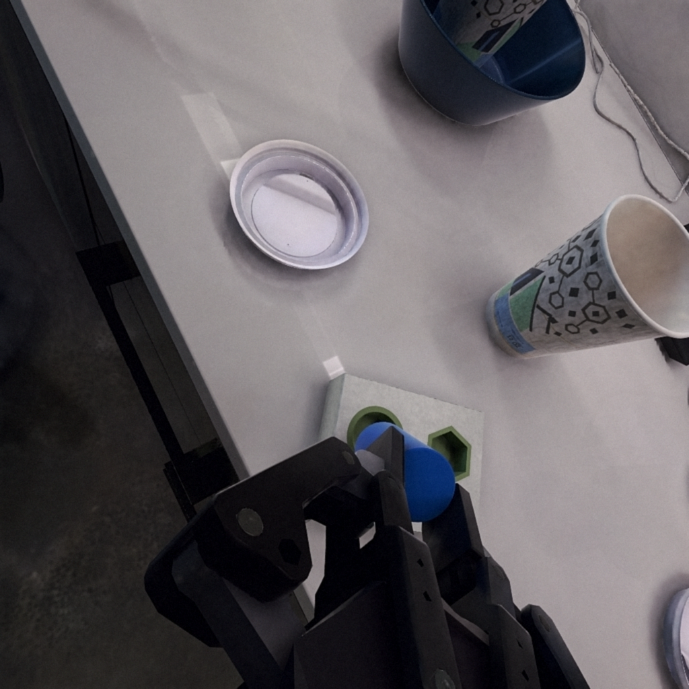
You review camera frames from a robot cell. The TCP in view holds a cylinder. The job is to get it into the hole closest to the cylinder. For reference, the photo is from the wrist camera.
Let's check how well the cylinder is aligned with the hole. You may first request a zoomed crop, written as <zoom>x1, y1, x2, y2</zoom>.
<zoom>330, 360, 520, 550</zoom>
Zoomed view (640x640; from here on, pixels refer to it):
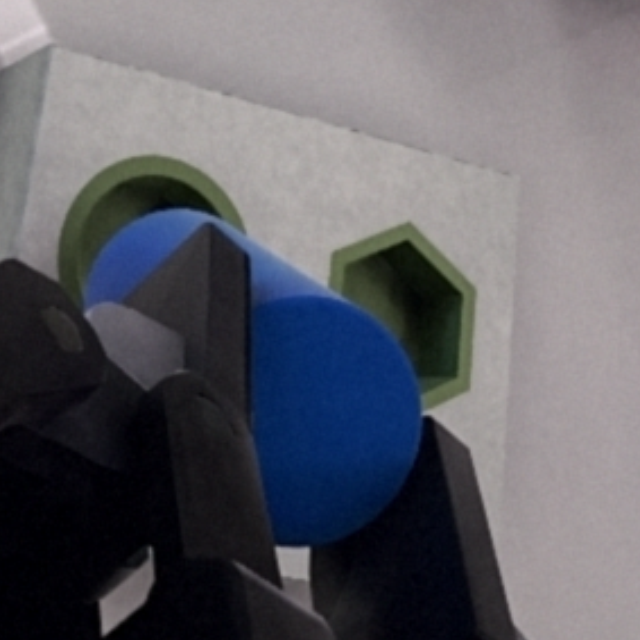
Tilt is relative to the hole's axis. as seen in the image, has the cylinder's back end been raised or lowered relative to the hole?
it's been lowered.
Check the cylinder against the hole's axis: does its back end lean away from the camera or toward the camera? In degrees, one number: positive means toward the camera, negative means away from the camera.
15
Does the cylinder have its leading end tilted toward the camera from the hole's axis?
No
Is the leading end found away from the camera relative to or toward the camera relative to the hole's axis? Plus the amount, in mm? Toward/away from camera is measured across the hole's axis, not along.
6.5 mm toward
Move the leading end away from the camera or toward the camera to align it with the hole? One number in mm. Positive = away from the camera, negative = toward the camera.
6.5
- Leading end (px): (175, 302)
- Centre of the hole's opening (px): (157, 263)
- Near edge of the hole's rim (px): (77, 273)
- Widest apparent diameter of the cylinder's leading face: 189 px
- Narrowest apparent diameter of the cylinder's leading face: 180 px
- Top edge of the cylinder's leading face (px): (166, 208)
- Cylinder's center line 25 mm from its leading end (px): (218, 344)
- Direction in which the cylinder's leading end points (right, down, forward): [-0.16, 0.00, 0.99]
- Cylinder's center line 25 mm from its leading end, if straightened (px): (255, 293)
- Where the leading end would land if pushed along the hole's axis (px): (129, 307)
